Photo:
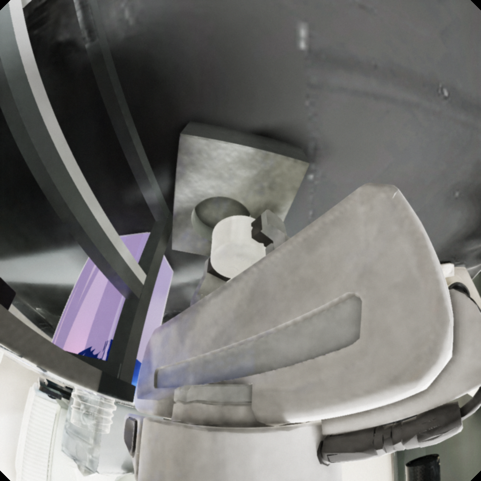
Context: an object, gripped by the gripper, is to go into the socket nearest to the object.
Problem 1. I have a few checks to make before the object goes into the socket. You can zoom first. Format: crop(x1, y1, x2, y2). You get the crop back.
crop(150, 150, 320, 320)
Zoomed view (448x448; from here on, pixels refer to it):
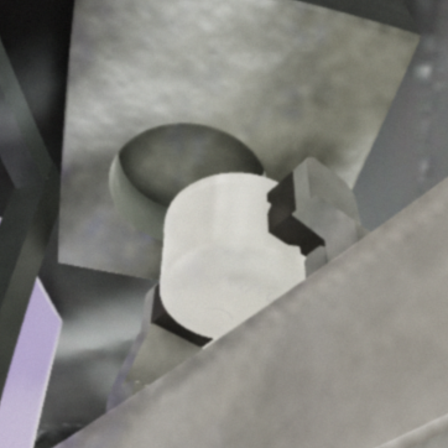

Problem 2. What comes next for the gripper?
Shift the object 14.6 mm left and 7.4 mm to the near side. Then push it straight in.
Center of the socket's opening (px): (187, 189)
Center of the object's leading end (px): (236, 228)
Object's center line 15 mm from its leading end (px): (236, 267)
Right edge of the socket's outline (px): (267, 195)
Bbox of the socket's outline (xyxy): [109, 123, 267, 245]
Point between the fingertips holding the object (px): (242, 237)
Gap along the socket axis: 6.6 mm
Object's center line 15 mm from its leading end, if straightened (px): (235, 267)
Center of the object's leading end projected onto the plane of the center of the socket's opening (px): (237, 212)
